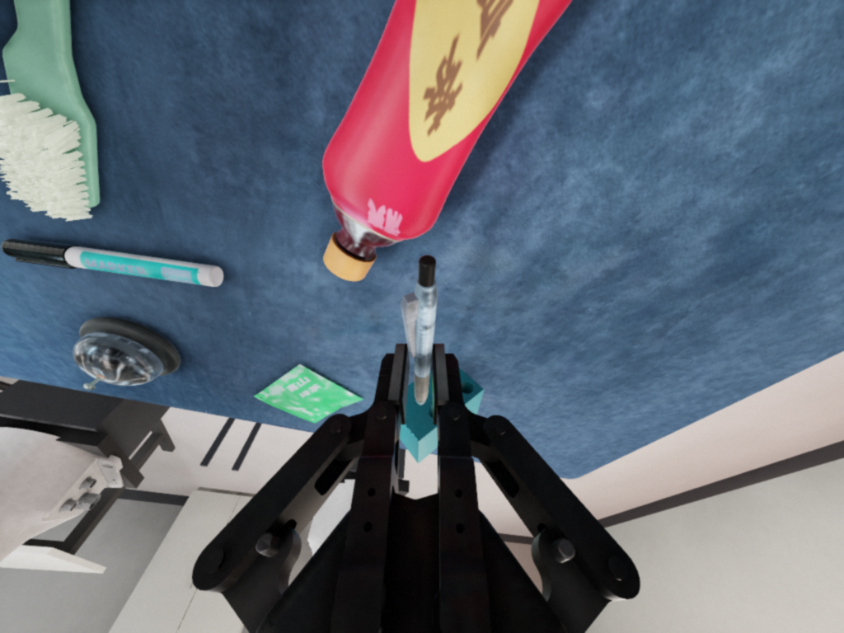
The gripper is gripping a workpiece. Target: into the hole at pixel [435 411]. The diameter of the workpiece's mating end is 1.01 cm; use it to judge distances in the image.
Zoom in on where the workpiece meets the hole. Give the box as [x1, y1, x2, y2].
[350, 360, 470, 480]
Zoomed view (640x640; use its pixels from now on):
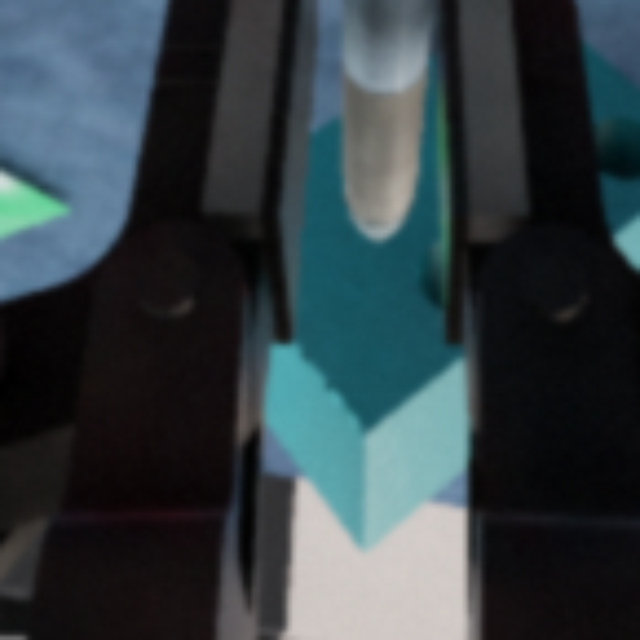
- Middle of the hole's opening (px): [456, 273]
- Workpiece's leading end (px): [377, 225]
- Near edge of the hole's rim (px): [455, 311]
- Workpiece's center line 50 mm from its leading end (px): [384, 74]
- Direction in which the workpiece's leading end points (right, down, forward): [-0.02, 0.62, 0.79]
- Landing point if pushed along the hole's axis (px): [375, 330]
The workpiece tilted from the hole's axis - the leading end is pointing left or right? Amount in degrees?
Left, 1°
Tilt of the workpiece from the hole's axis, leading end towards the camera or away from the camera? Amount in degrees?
Away, 12°
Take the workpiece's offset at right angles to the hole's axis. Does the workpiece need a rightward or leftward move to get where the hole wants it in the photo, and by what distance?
Rightward, 12.8 mm
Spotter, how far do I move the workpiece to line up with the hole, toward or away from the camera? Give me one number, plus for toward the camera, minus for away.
-11.0 mm
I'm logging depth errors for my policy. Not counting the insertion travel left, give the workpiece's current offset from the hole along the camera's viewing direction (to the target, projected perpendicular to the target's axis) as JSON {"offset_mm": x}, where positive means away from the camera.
{"offset_mm": -11.0}
